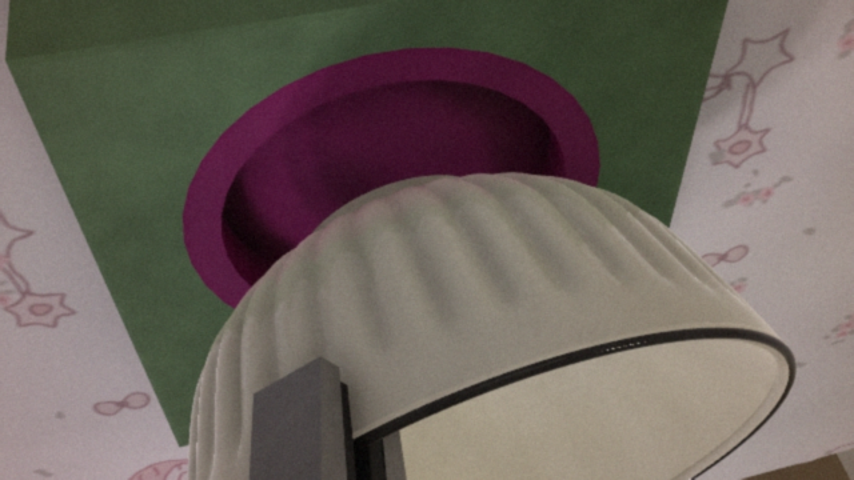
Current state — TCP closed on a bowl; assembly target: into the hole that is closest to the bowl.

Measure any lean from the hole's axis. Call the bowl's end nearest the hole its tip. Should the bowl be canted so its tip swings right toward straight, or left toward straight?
Right

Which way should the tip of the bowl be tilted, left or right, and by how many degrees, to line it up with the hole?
Right, 6.0 degrees

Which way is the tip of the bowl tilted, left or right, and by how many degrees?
Left, 6.0 degrees

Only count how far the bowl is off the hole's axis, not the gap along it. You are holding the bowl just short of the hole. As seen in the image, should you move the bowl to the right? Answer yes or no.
Yes

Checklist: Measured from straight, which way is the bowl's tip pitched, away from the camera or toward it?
The tip is pitched 8.1° toward the camera.

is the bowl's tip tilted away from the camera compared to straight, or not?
no

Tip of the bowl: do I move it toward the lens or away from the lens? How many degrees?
Away from the lens, 8.1°
